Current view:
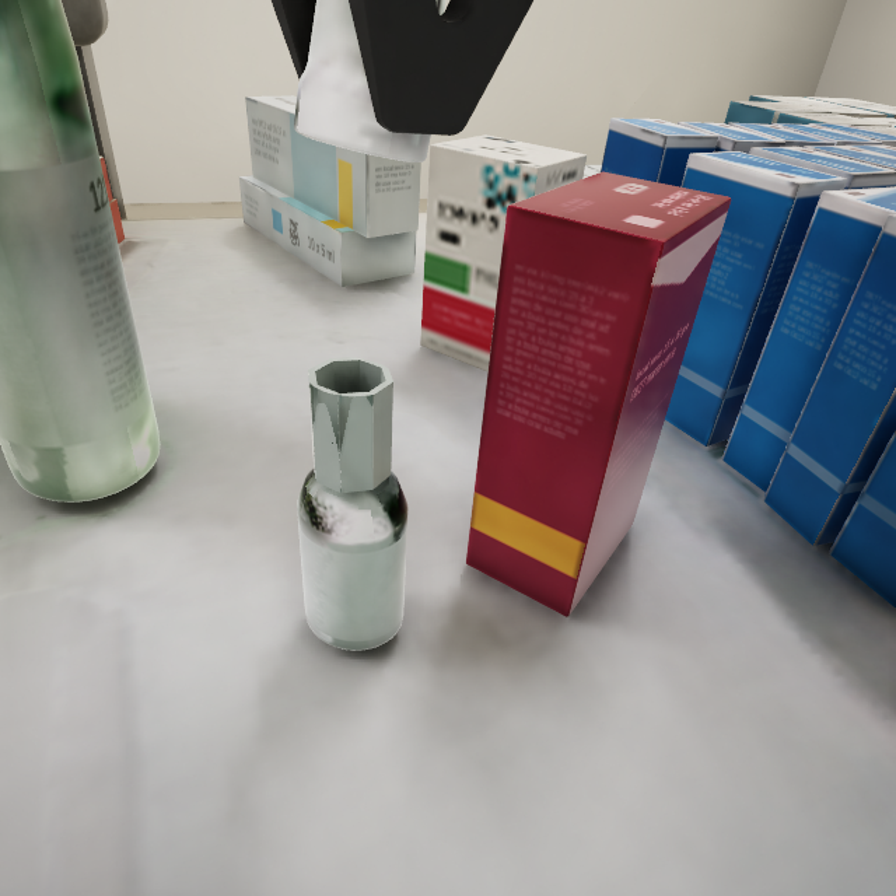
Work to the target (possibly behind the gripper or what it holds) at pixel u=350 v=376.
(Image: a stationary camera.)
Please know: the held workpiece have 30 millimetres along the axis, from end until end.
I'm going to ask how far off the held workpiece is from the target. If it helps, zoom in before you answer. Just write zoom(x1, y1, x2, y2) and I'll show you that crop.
zoom(140, 0, 550, 410)
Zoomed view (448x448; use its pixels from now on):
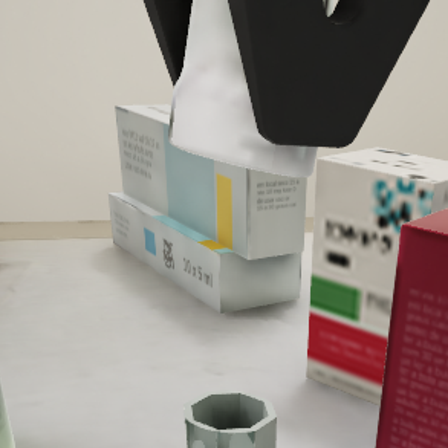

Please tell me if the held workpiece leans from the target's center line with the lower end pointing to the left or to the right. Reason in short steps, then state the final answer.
Lower end at (240, 160)
10 mm back along its center line: (251, 87)
If it were straight, that would be at (240, 85)
The difference has a component of 11.3 px to the right
At about 6.95 px/mm, that's 11.3 / 6.95 = 1.6 mm
Its top leans asin(1.6 / 10) = 9° that way, so its lower end points to the left
Final answer: left

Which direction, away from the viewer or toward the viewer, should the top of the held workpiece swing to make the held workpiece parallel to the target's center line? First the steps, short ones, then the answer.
If it were straight, the held workpiece would be seen about 80° from end-on
It's seen about 85° from end-on
Its top leans 85 - 80 = 5° away from the viewer, so its lower end points toward the viewer
Final answer: toward

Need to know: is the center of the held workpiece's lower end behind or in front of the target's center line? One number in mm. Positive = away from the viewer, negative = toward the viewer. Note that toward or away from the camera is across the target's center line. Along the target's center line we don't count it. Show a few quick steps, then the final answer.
Lower end at (240, 160), target at (229, 410)
Gap along the axis ≈ 42.4 mm
Pushed straight on, it lands at (242, 407)
Its miss has a component of 3.6 px away from the viewer
Scale that way ≈ 2.59 px/mm
Offset = 3.6 / 2.59 = 1.4 mm
Final answer: +1.4

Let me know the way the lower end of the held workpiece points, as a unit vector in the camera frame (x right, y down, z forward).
[-0.22, 0.86, 0.46]

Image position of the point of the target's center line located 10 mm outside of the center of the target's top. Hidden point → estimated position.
(229, 360)

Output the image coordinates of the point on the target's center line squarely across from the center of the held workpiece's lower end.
(225, 161)

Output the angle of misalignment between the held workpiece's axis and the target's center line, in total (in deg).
11°
